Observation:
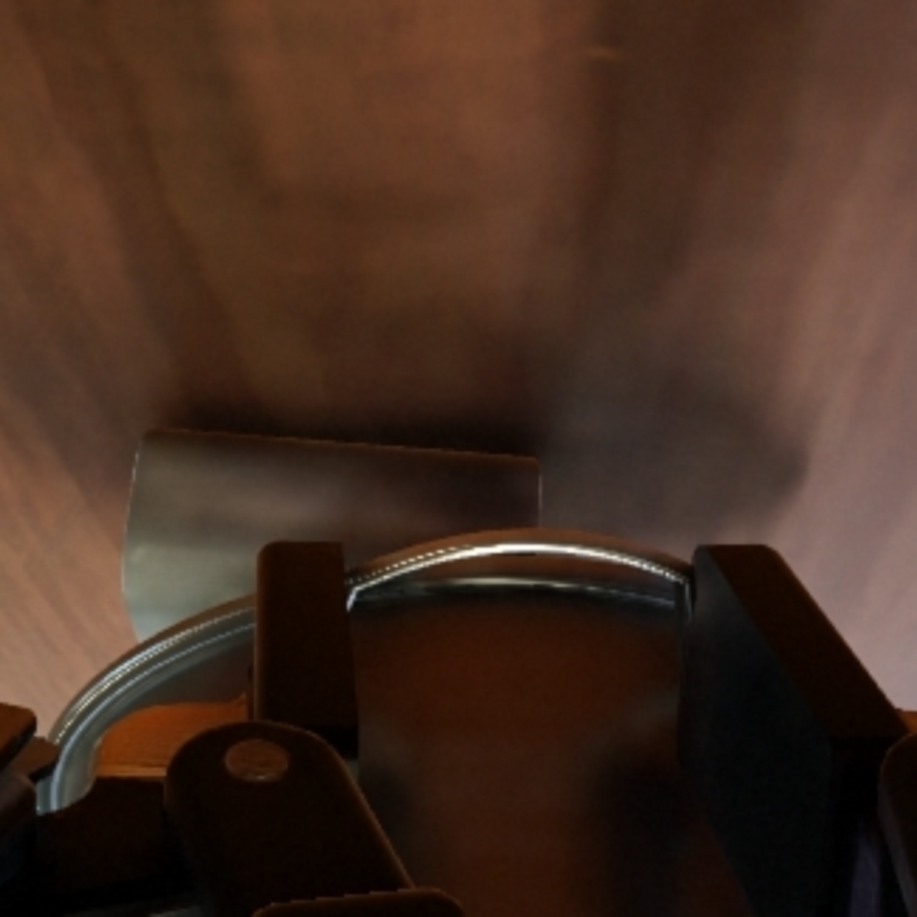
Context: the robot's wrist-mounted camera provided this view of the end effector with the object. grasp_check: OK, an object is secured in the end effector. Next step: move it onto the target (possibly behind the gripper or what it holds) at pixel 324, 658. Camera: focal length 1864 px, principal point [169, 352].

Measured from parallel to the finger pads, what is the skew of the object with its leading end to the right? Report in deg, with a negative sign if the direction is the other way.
-1

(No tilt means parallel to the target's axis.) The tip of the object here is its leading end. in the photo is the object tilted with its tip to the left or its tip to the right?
left

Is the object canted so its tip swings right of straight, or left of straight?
Left

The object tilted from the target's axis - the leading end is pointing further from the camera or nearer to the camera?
further

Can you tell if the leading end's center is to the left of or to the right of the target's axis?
right

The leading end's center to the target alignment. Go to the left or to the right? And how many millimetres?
left, 16 mm
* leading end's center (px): [448, 786]
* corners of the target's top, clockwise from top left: [116, 599], [533, 638], [515, 711], [144, 674]
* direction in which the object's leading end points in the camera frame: [0.00, -0.76, 0.64]
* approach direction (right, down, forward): [0.13, -0.89, 0.43]
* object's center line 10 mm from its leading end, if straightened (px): [442, 872]
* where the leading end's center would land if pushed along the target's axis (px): [455, 667]
